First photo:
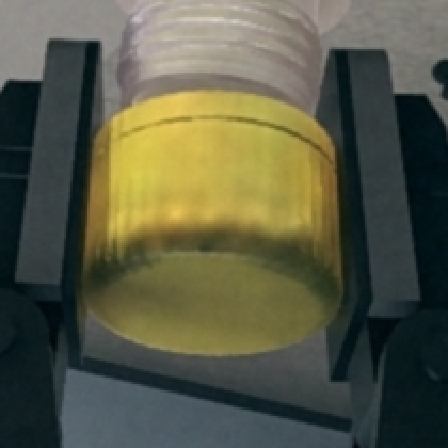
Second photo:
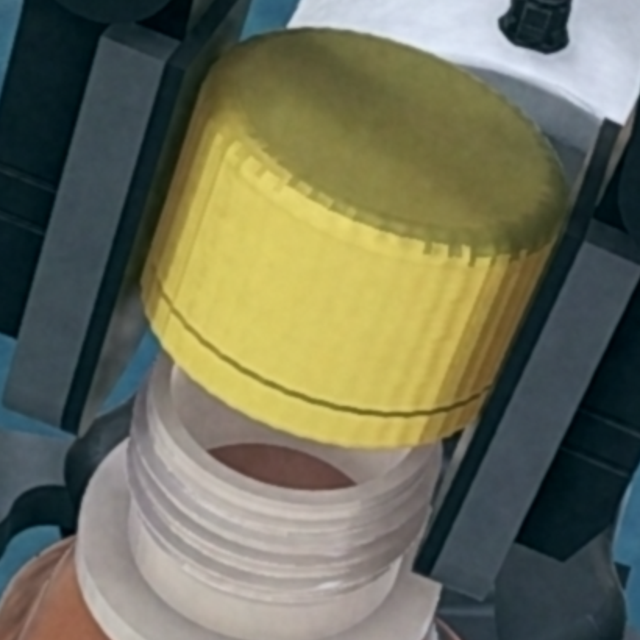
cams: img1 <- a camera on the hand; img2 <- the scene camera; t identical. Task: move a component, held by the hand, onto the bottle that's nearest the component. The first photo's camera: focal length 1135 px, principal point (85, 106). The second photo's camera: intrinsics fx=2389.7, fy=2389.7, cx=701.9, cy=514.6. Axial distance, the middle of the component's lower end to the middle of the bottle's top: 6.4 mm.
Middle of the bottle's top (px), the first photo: (213, 115)
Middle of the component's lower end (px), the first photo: (211, 155)
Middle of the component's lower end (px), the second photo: (319, 331)
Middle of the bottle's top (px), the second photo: (298, 396)
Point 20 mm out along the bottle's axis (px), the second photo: (336, 225)
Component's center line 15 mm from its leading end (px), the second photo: (372, 190)
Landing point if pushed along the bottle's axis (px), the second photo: (307, 384)
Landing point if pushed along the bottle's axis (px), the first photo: (216, 110)
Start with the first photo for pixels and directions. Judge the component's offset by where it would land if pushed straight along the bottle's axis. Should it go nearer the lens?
No
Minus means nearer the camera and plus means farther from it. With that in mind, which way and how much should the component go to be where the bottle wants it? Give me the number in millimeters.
+1.8 mm
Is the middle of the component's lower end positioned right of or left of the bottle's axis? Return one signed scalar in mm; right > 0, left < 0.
0.3
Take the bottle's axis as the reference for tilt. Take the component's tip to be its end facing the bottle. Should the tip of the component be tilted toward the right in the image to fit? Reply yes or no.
yes
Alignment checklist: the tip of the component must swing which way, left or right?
right
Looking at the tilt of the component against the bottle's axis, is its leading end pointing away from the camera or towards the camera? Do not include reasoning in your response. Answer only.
Away
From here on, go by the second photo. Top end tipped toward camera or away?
away
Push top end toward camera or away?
toward
